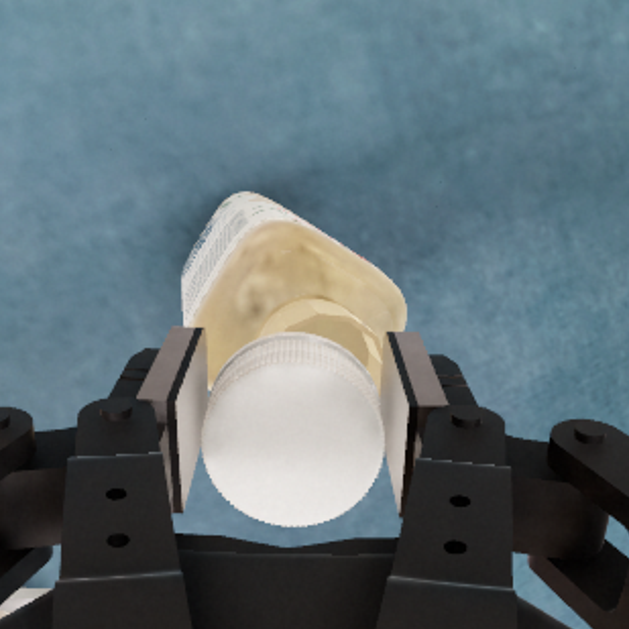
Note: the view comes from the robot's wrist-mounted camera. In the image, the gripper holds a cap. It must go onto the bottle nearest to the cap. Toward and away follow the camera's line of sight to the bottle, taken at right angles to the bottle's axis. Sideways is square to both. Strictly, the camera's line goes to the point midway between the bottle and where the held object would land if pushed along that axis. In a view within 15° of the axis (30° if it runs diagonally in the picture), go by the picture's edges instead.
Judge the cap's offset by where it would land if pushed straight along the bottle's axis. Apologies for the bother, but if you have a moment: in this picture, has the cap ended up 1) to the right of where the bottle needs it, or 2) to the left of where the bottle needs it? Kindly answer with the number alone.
2

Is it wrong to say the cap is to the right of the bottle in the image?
Yes

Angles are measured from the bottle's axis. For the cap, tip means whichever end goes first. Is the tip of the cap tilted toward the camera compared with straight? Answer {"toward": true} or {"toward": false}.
{"toward": false}

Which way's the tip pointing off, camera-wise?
Away from the camera.

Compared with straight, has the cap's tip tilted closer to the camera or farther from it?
Farther from the camera.

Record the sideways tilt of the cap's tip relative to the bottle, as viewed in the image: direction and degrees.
Right, 8.2°

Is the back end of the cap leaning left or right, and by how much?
Left, 8.2°
